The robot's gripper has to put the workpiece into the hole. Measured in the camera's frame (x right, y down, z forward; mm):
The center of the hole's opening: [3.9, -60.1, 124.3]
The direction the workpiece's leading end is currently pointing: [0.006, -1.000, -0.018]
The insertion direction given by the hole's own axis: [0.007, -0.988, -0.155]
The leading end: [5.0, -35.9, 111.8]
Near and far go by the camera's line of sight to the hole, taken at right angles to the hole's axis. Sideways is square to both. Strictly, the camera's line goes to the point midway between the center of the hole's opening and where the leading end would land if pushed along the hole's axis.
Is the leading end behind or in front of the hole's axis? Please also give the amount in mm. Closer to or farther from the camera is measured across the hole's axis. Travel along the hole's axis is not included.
16.0 mm in front
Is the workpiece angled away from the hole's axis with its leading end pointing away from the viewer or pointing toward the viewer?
Away
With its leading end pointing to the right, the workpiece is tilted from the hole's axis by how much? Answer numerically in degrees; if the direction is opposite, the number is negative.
0
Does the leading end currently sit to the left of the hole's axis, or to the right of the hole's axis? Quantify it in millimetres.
1.8 mm right
